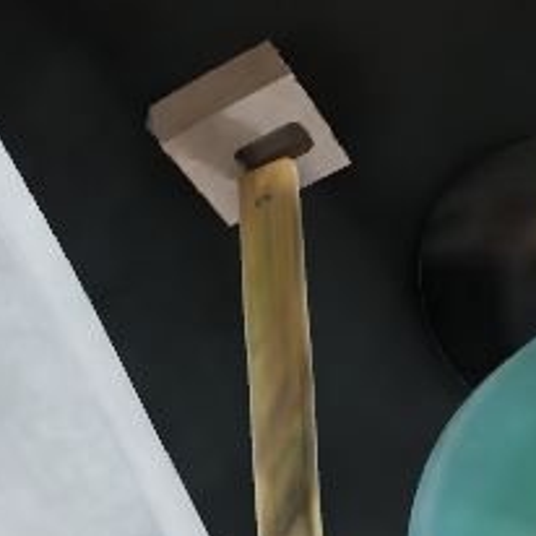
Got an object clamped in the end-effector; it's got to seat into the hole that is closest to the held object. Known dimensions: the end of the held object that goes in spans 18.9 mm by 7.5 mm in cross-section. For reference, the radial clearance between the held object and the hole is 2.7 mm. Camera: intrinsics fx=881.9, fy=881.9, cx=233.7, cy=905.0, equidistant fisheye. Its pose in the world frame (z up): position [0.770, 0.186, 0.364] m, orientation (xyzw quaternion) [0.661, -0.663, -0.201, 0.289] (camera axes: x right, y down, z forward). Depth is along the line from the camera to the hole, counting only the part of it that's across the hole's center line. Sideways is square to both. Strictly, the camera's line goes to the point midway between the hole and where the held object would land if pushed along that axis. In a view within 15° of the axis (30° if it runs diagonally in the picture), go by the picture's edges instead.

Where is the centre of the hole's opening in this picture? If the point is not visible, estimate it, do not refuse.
(274, 150)

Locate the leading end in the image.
(266, 170)

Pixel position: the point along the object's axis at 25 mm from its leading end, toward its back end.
(269, 217)

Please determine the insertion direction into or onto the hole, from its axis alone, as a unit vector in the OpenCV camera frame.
[-0.15, -0.95, 0.28]

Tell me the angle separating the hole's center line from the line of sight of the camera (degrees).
27

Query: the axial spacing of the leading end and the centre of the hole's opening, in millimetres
1.8

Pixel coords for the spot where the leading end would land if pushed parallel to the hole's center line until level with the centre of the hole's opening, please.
(265, 168)

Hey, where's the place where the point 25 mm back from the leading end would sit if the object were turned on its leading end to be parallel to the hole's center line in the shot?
(282, 205)

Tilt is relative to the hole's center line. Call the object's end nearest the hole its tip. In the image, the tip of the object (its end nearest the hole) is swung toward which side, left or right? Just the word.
right

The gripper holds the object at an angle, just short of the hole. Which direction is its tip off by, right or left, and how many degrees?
Right, 11 degrees

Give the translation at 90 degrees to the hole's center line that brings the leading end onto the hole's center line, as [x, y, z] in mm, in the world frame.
[6.0, -1.8, 3.6]

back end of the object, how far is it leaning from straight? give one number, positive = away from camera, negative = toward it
+7°

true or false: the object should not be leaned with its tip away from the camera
false

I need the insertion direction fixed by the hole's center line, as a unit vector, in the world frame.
[0.53, 0.08, -0.84]

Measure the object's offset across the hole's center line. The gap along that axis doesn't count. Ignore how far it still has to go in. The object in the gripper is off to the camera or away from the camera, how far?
Away from the camera, 5.4 mm.

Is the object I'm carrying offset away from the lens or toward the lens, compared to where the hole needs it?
It's offset away from the lens.

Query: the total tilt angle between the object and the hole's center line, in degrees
14
